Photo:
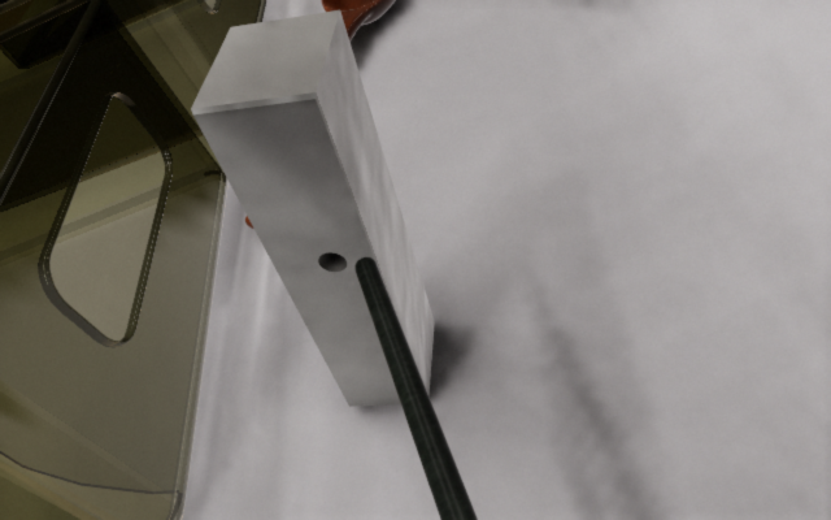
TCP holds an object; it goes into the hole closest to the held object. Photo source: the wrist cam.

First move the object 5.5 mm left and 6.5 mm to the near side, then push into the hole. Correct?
No. That move goes the wrong way. Swing the object's rear end 20.6° left and 8.3° to the far side, pivoting on its leading end. Move the object 5.5 mm left and 6.5 mm to the far side. Then guide it straight in.
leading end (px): (364, 262)
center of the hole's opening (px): (332, 262)
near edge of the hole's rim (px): (334, 253)
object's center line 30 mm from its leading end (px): (415, 401)
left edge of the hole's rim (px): (318, 259)
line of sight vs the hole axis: 50.0°
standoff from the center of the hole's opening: 4.1 mm
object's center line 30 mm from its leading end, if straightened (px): (338, 416)
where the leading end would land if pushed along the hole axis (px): (367, 245)
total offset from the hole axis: 8.6 mm
